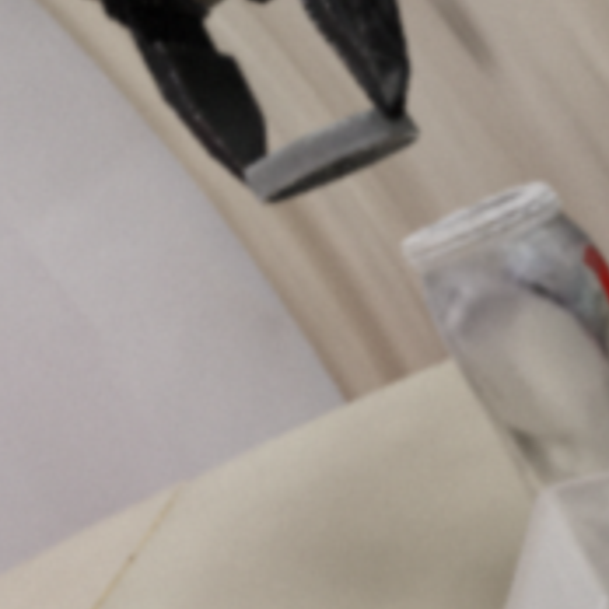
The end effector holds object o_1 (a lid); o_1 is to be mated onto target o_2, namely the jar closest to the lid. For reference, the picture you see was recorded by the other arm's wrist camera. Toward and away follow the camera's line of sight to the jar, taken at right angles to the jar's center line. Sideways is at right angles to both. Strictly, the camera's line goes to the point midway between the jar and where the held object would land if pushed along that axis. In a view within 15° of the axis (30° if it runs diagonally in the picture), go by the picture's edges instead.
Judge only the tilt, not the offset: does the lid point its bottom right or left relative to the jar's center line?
Left

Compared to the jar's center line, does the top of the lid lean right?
Yes

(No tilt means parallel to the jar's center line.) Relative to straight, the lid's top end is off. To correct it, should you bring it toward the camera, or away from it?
toward

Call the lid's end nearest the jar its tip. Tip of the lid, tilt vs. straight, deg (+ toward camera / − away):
5.4°
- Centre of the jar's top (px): (472, 211)
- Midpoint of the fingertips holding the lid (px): (330, 154)
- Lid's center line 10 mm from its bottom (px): (320, 137)
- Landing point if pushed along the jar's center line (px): (391, 243)
